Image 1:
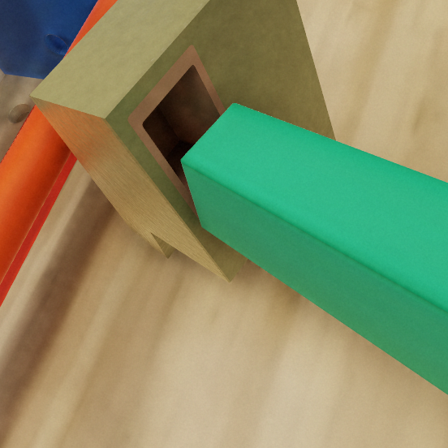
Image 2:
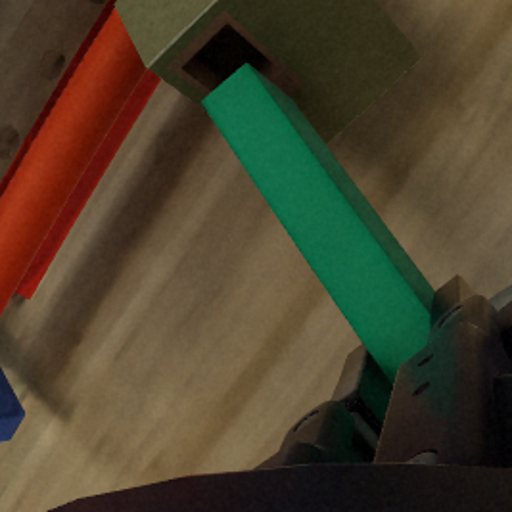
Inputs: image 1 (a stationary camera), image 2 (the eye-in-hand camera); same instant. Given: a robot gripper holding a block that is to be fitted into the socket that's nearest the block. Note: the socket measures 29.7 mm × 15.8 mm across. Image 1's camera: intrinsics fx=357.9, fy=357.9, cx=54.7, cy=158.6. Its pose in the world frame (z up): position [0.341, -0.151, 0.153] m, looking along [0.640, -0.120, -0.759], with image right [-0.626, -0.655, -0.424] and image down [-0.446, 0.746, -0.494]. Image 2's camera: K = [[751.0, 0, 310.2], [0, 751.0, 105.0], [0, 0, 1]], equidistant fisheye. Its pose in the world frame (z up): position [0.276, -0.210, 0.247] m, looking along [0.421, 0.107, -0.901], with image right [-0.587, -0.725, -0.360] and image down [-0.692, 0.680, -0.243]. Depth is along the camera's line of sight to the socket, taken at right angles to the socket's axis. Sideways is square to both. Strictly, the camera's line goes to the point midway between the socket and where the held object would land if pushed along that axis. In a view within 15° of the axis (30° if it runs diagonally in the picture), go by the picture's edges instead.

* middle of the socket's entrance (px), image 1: (197, 143)
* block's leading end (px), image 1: (214, 172)
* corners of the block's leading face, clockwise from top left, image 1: (233, 100), (241, 181), (200, 227), (178, 159)
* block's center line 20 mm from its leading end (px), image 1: (320, 229)
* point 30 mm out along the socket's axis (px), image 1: (371, 194)
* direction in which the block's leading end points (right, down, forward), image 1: [-0.57, -0.45, 0.68]
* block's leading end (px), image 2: (248, 99)
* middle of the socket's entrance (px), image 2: (239, 75)
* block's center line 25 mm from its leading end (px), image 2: (300, 173)
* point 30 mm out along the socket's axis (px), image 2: (290, 148)
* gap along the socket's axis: 4 mm
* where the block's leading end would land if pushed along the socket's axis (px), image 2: (242, 90)
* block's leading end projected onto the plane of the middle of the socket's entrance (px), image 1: (198, 166)
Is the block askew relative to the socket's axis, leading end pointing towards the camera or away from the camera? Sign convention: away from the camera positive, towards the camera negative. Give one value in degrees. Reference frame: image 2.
-15
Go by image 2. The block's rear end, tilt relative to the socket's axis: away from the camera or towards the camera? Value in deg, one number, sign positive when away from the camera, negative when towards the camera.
15
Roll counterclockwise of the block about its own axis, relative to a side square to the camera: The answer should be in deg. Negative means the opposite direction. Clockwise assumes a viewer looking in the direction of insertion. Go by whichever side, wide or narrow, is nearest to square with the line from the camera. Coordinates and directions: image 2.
10
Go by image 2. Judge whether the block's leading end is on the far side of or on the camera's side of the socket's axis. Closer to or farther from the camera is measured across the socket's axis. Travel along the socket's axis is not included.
far side
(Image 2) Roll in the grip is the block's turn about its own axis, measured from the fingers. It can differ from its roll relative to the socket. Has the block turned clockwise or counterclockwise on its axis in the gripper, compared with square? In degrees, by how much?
clockwise, 1°
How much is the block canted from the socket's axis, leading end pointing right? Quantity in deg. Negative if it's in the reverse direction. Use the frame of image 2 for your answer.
-1
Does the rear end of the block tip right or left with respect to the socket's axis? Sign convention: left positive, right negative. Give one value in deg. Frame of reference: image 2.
-1
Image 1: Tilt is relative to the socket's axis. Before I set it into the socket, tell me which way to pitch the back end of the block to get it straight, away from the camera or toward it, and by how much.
Toward the camera by 12°
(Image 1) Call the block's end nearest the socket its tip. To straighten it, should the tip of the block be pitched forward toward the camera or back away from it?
The tip should be pitched back away from the camera.
